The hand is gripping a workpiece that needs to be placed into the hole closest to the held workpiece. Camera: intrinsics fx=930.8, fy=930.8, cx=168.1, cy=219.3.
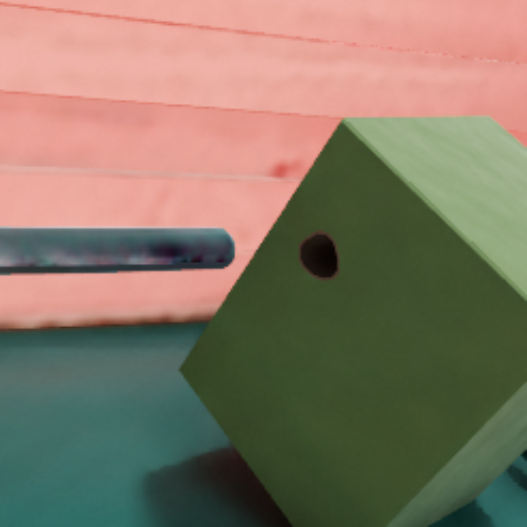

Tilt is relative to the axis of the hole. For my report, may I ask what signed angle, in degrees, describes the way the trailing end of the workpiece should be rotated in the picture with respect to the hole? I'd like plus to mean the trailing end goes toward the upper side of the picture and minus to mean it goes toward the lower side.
-7°
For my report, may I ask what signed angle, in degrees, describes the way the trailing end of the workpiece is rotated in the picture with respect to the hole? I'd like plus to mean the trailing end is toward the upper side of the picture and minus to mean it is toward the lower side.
+7°
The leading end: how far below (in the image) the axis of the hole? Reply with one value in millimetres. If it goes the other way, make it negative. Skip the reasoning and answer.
-3.4
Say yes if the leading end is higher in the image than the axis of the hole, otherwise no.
yes
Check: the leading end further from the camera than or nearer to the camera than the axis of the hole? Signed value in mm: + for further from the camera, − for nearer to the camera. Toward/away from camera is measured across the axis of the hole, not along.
-7.7
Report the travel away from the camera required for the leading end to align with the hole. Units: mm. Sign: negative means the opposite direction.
+7.7
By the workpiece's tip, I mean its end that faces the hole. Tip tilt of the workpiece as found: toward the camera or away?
As found, the tip is tilted 10° toward the camera.
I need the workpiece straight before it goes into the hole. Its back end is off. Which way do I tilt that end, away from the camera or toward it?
Toward the camera.
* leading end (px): (227, 248)
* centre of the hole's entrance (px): (318, 257)
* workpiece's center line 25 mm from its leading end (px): (53, 249)
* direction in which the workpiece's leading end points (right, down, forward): [0.84, 0.01, 0.54]
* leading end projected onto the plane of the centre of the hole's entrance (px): (354, 229)
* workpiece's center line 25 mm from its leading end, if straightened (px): (75, 271)
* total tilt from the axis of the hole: 12°
